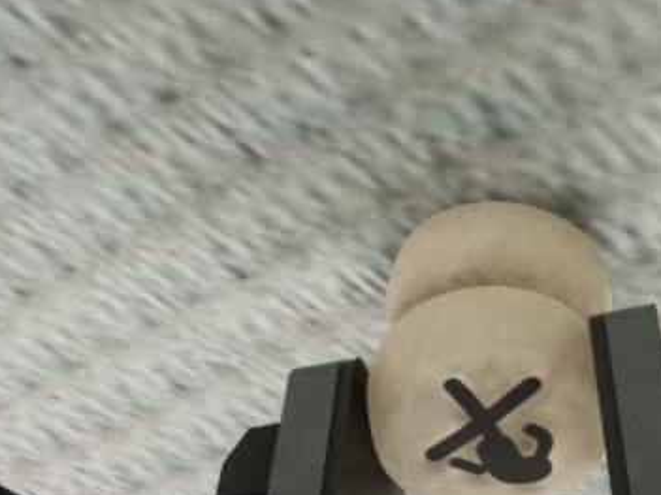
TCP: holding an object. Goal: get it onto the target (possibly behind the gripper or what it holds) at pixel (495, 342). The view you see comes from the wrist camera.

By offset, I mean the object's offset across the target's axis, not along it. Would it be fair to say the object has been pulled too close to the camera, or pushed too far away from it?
pulled

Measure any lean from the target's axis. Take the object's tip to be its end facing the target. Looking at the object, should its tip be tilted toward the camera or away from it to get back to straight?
toward

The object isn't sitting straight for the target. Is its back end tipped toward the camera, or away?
Toward

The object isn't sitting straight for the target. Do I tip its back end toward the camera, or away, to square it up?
Away

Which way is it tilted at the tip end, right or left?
left

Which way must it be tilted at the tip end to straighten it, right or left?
right

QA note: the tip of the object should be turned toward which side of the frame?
Right
